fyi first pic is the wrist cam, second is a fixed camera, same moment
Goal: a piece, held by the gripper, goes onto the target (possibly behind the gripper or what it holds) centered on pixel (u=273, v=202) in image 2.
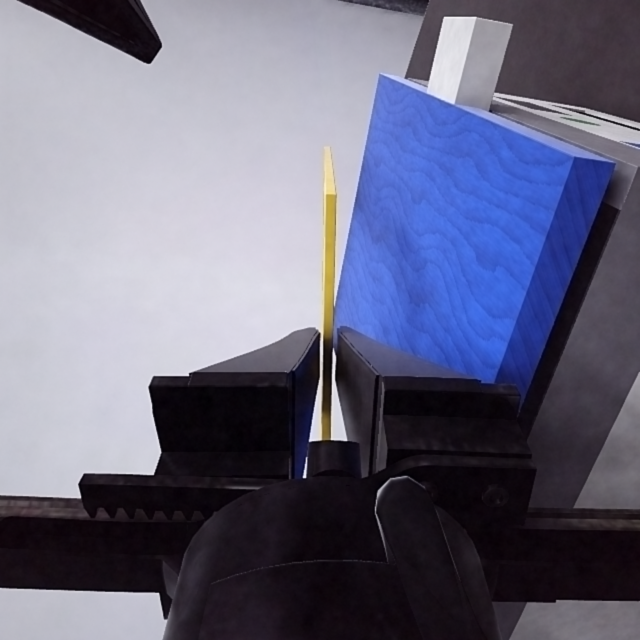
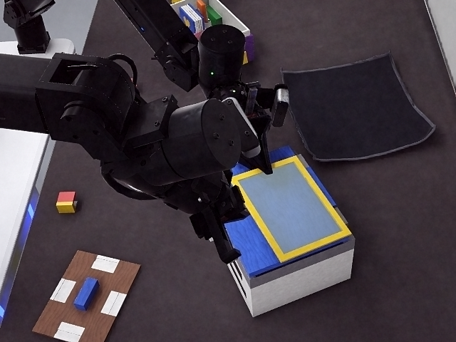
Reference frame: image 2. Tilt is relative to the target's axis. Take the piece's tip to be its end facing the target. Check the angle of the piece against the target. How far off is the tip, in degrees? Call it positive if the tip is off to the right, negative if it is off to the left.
-11°
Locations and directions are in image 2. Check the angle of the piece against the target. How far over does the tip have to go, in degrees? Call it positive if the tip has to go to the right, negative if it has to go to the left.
+11°
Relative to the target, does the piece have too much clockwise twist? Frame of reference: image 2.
No.
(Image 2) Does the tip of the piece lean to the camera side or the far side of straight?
It leans to the far side, by 3°.
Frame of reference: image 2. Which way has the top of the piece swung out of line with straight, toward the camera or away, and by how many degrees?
Toward the camera, 3°
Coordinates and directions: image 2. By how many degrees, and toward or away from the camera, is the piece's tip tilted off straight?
3 degrees, away from the camera.
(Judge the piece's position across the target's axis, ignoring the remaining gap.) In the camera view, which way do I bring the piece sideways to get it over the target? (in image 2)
To the left
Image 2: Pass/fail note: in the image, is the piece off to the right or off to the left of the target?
Off to the right
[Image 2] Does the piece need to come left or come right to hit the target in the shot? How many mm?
Left, 20 mm
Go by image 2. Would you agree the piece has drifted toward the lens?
Yes
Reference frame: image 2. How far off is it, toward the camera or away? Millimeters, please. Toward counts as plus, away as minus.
+21 mm
